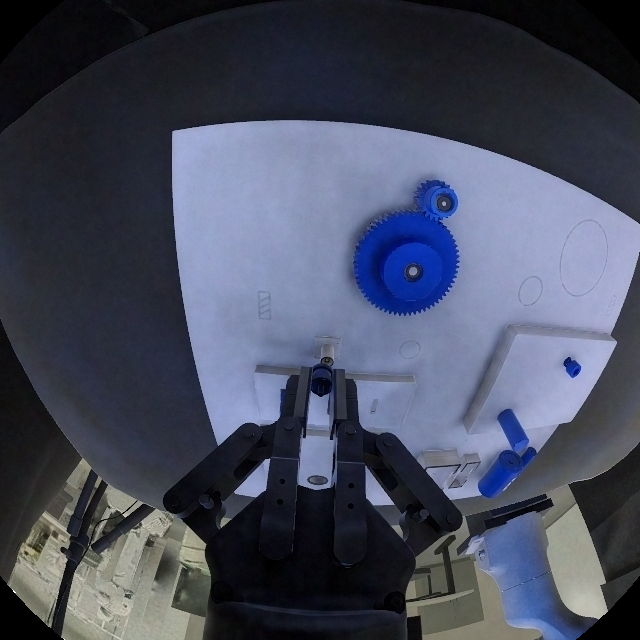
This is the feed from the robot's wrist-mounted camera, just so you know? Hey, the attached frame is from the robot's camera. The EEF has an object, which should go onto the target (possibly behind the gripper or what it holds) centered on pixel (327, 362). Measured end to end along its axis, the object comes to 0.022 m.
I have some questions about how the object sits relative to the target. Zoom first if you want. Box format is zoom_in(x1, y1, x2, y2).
zoom_in(270, 330, 370, 430)
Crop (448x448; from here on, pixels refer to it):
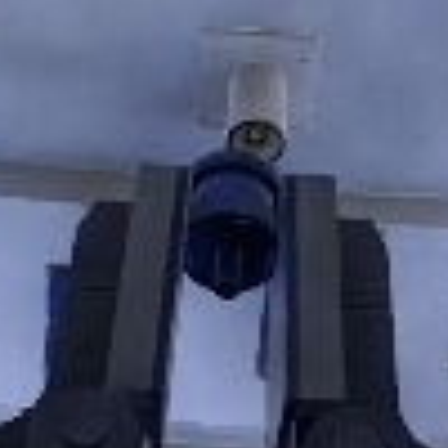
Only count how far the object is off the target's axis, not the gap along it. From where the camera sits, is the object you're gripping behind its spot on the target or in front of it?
Behind
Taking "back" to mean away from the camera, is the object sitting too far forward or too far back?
too far back
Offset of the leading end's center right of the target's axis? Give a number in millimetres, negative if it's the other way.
-2.8
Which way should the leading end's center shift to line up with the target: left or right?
Right
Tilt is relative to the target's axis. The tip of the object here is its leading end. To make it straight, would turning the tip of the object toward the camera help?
Yes
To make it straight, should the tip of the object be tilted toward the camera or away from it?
The tip should be tilted 5° toward the camera.
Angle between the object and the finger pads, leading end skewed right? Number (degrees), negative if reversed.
1
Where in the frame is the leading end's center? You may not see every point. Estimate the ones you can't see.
(233, 190)
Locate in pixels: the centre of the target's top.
(255, 145)
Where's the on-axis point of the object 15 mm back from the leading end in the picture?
(229, 254)
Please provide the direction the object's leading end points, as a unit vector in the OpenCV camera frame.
[0.04, -0.40, 0.91]
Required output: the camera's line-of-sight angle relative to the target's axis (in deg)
37
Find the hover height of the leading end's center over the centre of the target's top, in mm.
2.0
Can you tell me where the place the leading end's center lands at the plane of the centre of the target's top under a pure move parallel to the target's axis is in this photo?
(233, 181)
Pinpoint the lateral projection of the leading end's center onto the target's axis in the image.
(255, 154)
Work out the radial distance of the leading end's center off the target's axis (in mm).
7.3
